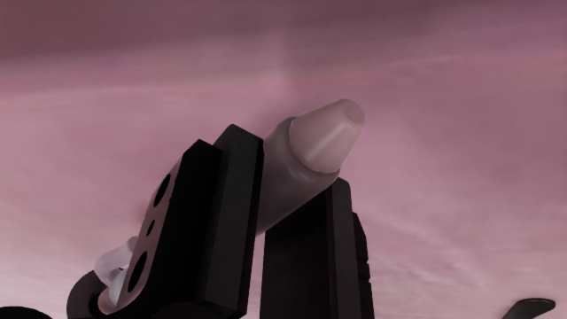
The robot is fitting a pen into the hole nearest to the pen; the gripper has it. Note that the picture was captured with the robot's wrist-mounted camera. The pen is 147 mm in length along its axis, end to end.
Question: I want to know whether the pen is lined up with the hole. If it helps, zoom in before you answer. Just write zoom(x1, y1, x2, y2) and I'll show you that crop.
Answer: zoom(70, 219, 170, 319)
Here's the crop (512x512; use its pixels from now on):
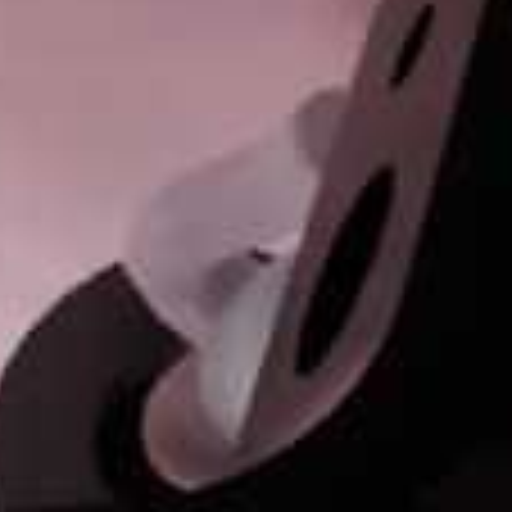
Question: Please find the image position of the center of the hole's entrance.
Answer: (194, 430)
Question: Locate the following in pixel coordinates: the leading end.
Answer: (208, 426)
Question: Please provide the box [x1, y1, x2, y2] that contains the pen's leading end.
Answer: [137, 358, 277, 497]
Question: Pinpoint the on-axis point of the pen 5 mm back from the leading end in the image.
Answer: (227, 413)
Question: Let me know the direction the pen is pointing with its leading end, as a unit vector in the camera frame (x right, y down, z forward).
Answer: [-0.55, 0.43, 0.72]
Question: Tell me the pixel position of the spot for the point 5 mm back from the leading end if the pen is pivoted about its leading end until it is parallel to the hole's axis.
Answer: (212, 412)
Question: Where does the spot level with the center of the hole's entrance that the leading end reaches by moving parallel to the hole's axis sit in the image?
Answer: (206, 436)
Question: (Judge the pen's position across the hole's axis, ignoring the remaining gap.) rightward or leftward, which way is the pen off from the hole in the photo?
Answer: rightward
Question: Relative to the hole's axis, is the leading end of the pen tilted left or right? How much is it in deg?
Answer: Left, 12°
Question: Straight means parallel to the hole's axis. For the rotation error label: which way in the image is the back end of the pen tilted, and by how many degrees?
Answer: Right, 12°
